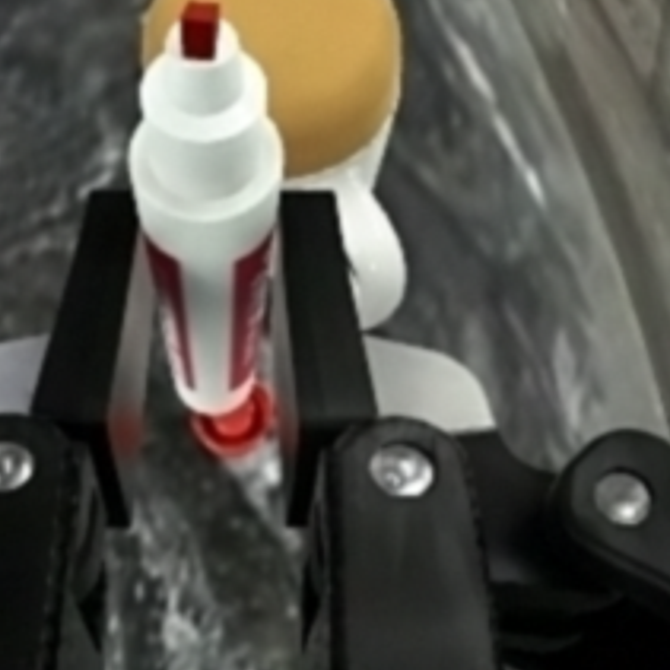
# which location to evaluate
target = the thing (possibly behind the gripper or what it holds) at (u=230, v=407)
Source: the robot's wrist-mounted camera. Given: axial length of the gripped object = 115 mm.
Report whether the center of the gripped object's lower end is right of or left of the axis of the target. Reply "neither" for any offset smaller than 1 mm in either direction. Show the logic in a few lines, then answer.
Bottom at (214, 378), target at (230, 407)
Gap along the axis ≈ 2.2 mm
Pushed straight on, it lands at (214, 380)
Its miss has a component of 16.0 px left
Scale that way ≈ 4.56 px/mm
Offset = 16.0 / 4.56 = 3.5 mm
So: left
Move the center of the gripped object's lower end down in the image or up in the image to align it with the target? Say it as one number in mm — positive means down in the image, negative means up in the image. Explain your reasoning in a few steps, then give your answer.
Bottom at (214, 378), target at (230, 407)
Gap along the axis ≈ 2.2 mm
Pushed straight on, it lands at (214, 380)
Its miss has a component of 27.1 px up in the image
Scale that way ≈ 4.32 px/mm
Offset = 27.1 / 4.32 = 6.3 mm
So: +6.3
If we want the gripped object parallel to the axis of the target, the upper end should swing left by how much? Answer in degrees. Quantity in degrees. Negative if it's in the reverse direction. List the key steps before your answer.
Bottom at (214, 378)
50 mm back along its center line: (211, 296)
If it were straight, that would be at (200, 311)
The difference has a component of 11.0 px right
At about 6.38 px/mm, that's 11.0 / 6.38 = 1.7 mm
Its upper end leans asin(1.7 / 50) = 2° that way, so its bottom points left
So: +2
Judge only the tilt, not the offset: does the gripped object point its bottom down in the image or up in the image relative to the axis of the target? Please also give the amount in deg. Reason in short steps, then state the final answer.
Bottom at (214, 378)
50 mm back along its center line: (211, 296)
If it were straight, that would be at (200, 311)
The difference has a component of 15.2 px up in the image
At about 5.96 px/mm, that's 15.2 / 5.96 = 2.6 mm
Its upper end leans asin(2.6 / 50) = 3° that way, so its bottom points down in the image
So: 3° down
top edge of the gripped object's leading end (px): (213, 342)
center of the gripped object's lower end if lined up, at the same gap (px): (230, 405)
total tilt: 4°
